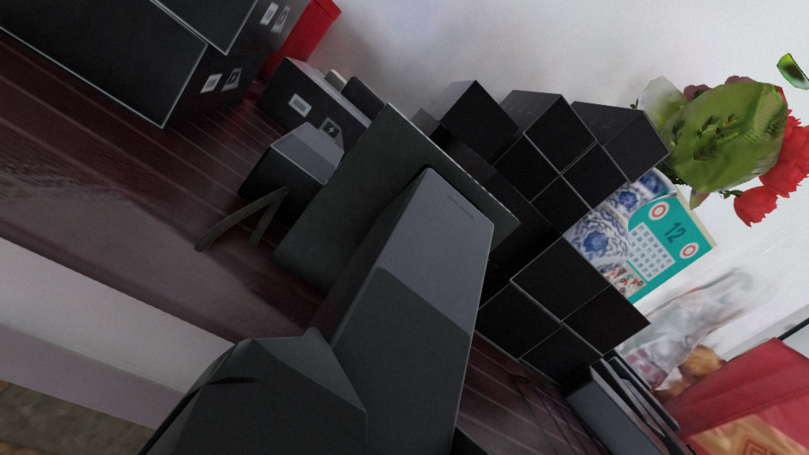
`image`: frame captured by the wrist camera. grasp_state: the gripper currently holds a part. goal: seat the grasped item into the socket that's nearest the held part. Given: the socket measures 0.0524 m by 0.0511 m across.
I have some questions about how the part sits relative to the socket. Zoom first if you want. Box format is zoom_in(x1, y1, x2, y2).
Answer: zoom_in(310, 100, 660, 450)
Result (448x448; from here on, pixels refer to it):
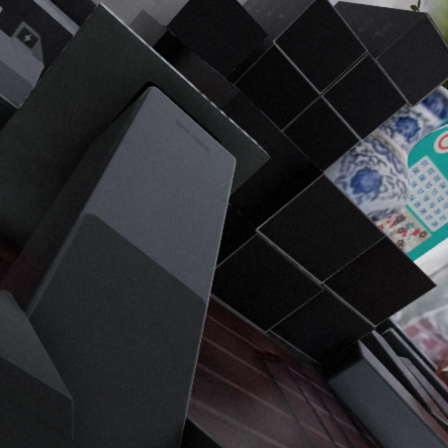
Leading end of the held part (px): [161, 149]
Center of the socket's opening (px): [153, 149]
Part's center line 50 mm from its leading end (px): [127, 228]
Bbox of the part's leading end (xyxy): [93, 82, 238, 202]
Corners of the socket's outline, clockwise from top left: [149, 78], [224, 143], [157, 209], [82, 155]
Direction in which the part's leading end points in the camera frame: [0.33, -0.63, 0.70]
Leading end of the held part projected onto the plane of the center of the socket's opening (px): [157, 137]
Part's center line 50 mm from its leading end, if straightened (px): [180, 204]
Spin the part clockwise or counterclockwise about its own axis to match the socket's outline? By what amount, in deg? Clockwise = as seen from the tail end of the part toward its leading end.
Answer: Clockwise, 1.1 degrees
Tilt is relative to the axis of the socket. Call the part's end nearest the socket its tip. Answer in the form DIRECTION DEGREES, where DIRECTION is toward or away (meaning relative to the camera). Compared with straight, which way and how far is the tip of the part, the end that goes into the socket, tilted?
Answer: toward 8.5
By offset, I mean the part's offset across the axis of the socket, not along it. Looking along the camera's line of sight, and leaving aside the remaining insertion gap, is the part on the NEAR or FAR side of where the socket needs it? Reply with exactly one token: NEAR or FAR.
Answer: NEAR
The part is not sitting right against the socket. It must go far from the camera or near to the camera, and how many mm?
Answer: Far from the camera, by 5.4 mm.
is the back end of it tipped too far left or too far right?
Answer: left
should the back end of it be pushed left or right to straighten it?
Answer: right
